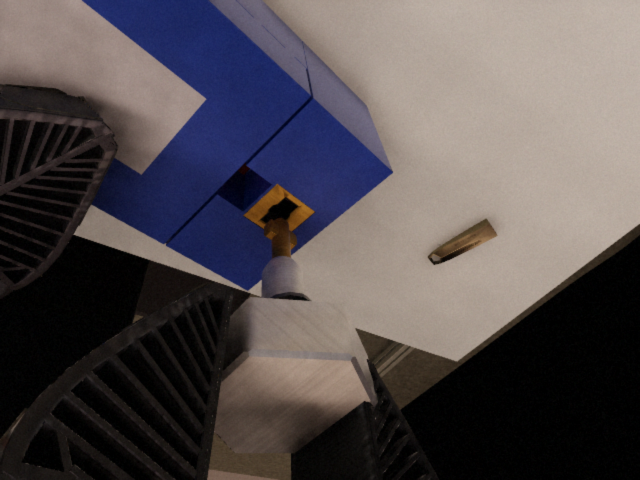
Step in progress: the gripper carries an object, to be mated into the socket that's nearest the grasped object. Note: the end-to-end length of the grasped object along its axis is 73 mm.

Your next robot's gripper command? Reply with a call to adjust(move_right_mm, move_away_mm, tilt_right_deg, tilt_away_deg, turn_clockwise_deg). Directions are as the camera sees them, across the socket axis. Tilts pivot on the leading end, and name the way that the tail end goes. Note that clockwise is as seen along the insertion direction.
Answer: adjust(-0.1, -0.5, 0, 5, 0)
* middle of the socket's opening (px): (279, 213)
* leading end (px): (279, 220)
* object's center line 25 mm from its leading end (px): (281, 267)
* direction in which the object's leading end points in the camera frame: [-0.10, -0.59, 0.80]
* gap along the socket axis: 3 mm
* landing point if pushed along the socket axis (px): (279, 215)
